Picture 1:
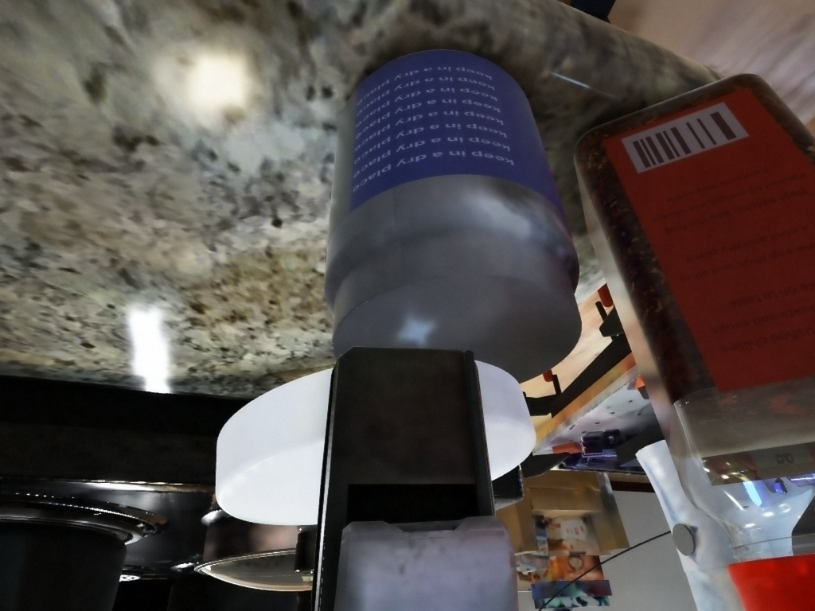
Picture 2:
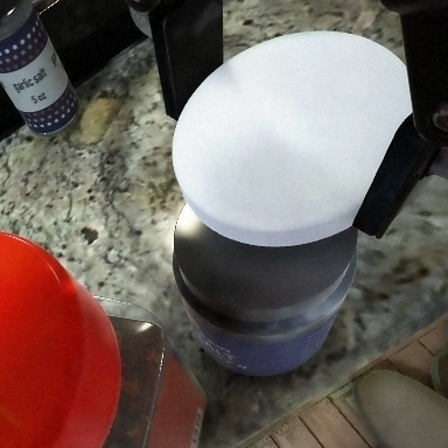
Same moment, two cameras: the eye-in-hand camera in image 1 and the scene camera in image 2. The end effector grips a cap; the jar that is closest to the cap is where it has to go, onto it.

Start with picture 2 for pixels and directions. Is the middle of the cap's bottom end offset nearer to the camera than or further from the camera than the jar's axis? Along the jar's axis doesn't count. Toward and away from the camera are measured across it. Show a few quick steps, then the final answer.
Picture 2: leading end at [282, 148], jar at [258, 229]
Picture 1: leading end at [377, 430], jar at [455, 350]
Let g be the gap along the axis, d the offset away from picture 2's camera, and s the offset to the right in picture 2
s ≈ 6.4 mm
In picture 2 it looks 24.5 mm out along the axis: 0.53 g + 0.85 d - 0.03 s = 24.5
In picture 1 it looks 16.0 mm out along the axis: 0.88 g + 0.18 d - 0.43 s = 16.0
Solving: g = 17.6 mm, d = 18.1 mm
Answer: further
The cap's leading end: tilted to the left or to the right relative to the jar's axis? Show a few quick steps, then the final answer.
Leading end at [282, 148]
10 mm back along its center line: [282, 128]
If it were straight, that would be at [284, 124]
The difference has a component of 1.7 px to the left
At about 3.79 px/mm, that's 1.7 / 3.79 = 0.4 mm
Its back end leans asin(0.4 / 10) = 2° that way, so its leading end points to the right
Answer: right
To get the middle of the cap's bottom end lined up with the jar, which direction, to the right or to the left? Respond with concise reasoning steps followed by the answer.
Leading end at [282, 148], jar at [258, 229]
Gap along the axis ≈ 17.6 mm
Pushed straight on, it lands at [280, 184]
Its miss has a component of 20.0 px to the right
Scale that way ≈ 3.15 px/mm
Offset = 20.0 / 3.15 = 6.3 mm
Answer: left
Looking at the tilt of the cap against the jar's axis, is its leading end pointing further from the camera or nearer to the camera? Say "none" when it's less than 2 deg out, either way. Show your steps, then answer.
Leading end at [282, 148]
10 mm back along its center line: [282, 128]
If it were straight, that would be at [284, 124]
The difference has a component of 3.9 px nearer to the camera
At about 2.63 px/mm, that's 3.9 / 2.63 = 1.5 mm
Its back end leans asin(1.5 / 10) = 9° that way, so its leading end points further from the camera
Answer: further
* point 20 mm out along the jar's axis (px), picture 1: [464, 432]
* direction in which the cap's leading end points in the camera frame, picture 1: [-0.19, -0.79, 0.58]
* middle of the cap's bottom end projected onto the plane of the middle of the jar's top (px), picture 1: [377, 360]
